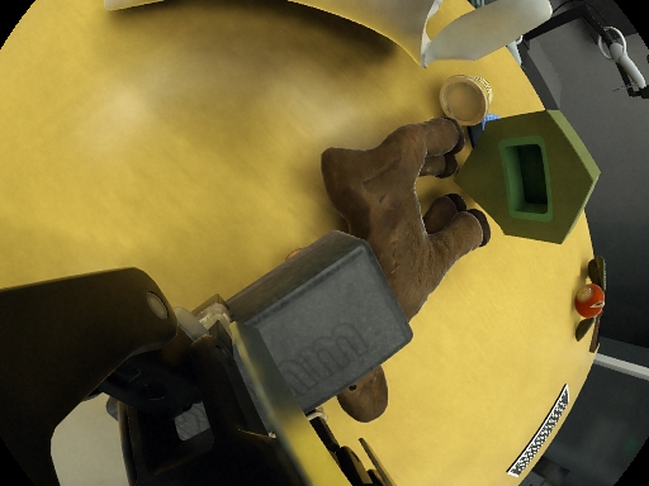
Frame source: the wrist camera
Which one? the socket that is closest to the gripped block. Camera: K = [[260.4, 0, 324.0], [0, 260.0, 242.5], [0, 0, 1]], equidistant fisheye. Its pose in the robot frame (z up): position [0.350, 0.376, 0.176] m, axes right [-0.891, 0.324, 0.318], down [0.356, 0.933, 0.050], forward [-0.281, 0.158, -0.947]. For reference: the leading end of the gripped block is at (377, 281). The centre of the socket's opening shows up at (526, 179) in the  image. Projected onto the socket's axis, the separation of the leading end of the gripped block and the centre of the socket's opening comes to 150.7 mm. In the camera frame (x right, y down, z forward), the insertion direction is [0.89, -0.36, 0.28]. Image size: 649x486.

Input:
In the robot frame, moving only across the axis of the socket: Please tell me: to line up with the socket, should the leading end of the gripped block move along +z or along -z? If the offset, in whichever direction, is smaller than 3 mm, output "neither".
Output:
-z
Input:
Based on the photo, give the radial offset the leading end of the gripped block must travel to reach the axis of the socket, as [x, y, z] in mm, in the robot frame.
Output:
[0.0, -9.5, -6.8]
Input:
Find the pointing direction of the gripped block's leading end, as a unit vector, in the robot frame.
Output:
[-0.97, -0.22, 0.09]
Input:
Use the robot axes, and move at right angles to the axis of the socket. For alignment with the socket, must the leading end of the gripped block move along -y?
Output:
Yes
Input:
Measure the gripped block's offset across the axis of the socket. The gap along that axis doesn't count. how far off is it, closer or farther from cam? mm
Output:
closer, 3.2 mm
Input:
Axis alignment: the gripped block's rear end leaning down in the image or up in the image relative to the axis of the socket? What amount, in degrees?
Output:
Down, 10.3°
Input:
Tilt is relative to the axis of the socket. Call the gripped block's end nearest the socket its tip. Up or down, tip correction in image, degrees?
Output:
Down 10.3°
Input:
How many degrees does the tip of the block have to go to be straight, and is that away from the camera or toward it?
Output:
9.1°, away from the camera
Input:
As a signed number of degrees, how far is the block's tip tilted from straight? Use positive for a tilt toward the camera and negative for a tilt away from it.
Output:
+9.1°
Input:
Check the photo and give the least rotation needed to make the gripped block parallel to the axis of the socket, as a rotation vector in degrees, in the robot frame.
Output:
[0, -5, -13]
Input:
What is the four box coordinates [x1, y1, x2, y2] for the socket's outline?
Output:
[502, 143, 548, 214]
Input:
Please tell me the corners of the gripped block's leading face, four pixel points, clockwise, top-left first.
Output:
(337, 227), (369, 238), (417, 336), (382, 309)
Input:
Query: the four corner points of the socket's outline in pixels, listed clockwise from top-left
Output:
(502, 147), (540, 143), (548, 214), (512, 211)
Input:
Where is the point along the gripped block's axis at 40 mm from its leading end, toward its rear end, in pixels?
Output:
(294, 339)
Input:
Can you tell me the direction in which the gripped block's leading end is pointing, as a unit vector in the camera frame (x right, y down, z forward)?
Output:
[0.82, -0.55, 0.16]
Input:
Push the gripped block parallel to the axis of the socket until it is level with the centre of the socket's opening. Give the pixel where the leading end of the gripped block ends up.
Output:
(536, 191)
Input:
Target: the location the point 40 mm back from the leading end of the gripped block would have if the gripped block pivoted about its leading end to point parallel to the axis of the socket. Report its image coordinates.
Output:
(285, 324)
